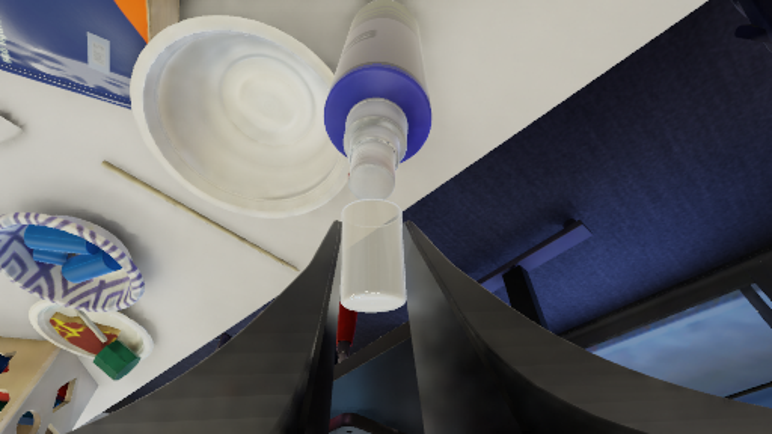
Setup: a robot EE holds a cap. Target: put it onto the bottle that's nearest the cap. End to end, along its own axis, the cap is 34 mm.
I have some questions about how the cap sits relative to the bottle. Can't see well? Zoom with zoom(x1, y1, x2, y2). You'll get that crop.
zoom(230, 130, 450, 350)
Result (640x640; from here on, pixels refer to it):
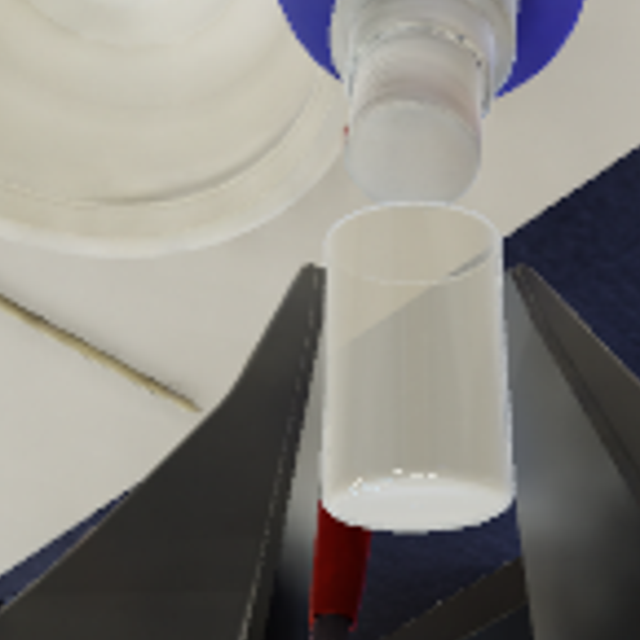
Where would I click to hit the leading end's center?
(413, 245)
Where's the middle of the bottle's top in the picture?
(412, 161)
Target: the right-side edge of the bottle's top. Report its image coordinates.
(481, 167)
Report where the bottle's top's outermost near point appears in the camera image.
(416, 103)
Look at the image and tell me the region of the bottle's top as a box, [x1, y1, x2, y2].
[343, 104, 480, 215]
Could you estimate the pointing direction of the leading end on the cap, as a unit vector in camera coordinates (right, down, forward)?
[-0.03, -0.88, 0.47]
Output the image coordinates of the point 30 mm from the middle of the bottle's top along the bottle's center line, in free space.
(398, 327)
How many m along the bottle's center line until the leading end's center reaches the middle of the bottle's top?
0.0062 m
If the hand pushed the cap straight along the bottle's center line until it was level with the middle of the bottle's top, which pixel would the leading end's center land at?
(415, 214)
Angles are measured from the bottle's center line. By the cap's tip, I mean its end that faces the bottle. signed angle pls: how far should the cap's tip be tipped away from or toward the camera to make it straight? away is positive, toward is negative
+21°
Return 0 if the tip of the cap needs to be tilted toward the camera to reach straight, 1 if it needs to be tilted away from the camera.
1
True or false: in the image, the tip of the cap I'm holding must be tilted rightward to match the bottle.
True
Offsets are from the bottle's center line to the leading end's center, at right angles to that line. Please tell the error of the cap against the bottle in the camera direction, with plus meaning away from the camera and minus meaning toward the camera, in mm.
+8.5 mm
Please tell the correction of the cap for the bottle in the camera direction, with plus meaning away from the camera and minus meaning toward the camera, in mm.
-8.5 mm
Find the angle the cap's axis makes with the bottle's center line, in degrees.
22
